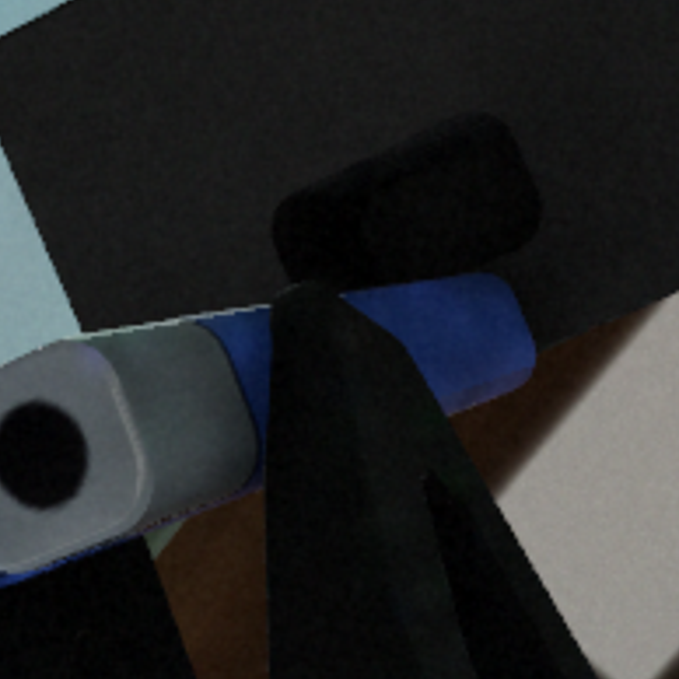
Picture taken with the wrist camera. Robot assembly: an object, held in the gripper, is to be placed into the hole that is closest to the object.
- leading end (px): [413, 365]
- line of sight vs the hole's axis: 14°
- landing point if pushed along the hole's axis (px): [438, 354]

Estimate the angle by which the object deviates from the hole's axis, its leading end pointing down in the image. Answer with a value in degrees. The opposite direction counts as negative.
0

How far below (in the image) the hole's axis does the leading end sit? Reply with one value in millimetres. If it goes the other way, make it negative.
14.0

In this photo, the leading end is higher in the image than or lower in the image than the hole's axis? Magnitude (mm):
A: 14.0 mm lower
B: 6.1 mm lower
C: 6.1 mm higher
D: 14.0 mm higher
A
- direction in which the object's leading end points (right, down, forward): [0.33, -0.10, 0.94]

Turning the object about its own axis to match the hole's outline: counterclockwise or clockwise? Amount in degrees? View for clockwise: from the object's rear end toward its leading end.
counterclockwise, 1°

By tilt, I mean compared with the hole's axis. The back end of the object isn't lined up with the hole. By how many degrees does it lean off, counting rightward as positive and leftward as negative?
-5°
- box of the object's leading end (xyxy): [283, 260, 549, 465]
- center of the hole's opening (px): [403, 220]
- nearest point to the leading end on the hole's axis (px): [376, 222]

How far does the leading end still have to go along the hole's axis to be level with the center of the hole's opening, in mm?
Can't tell exactly when looking along the axis: about 0 to 16 mm. A side view would help.
